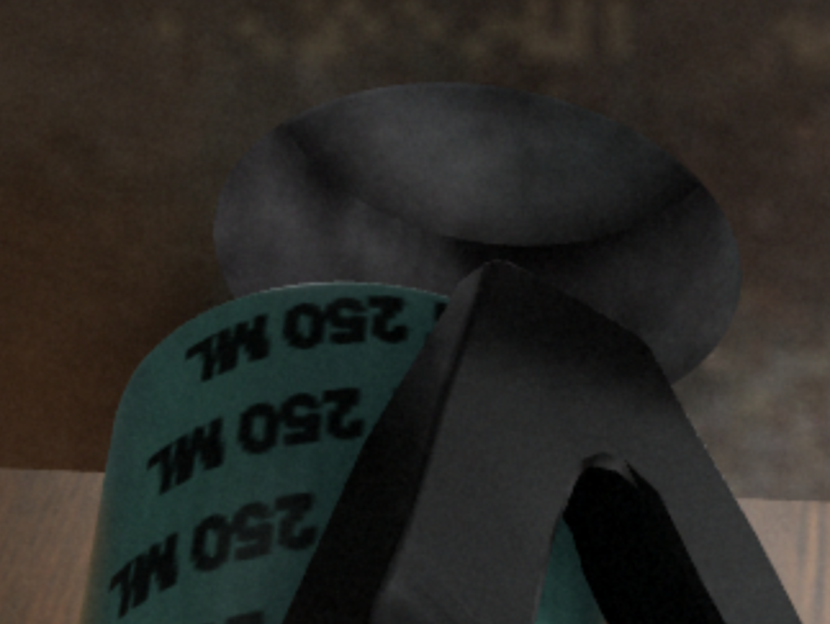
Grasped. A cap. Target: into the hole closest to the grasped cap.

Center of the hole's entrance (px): [473, 273]
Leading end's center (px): [364, 441]
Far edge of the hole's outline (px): [444, 418]
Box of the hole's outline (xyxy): [213, 82, 741, 424]
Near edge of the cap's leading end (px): [386, 269]
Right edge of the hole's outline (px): [733, 317]
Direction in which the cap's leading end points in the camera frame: [0.06, -0.73, 0.68]
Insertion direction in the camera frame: [0.14, -0.79, 0.59]
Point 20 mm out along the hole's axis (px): [433, 540]
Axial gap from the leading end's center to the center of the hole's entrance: 6.4 mm
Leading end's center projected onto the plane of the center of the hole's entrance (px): [378, 366]
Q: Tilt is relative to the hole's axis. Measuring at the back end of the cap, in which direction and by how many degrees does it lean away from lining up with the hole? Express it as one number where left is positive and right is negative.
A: -4°
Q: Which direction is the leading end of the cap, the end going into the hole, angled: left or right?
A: left
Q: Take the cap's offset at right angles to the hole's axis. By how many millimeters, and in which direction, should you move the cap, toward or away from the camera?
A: 12.0 mm toward the camera
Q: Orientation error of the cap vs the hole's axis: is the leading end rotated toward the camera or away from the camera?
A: Away
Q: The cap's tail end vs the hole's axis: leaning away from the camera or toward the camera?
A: Toward
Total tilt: 8°
